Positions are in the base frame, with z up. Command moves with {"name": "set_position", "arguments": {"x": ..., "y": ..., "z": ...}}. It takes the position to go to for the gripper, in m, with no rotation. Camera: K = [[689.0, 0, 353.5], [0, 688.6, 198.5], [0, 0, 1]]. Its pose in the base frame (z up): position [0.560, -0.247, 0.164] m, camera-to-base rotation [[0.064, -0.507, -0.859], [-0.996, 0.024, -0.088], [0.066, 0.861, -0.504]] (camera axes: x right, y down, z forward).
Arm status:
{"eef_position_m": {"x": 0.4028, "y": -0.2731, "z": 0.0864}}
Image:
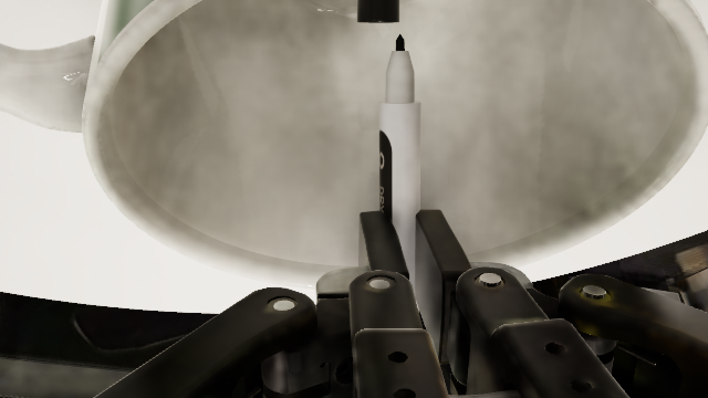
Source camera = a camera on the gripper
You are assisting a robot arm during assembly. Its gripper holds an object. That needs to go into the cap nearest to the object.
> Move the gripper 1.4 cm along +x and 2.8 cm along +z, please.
{"name": "set_position", "arguments": {"x": 0.4168, "y": -0.2731, "z": 0.1144}}
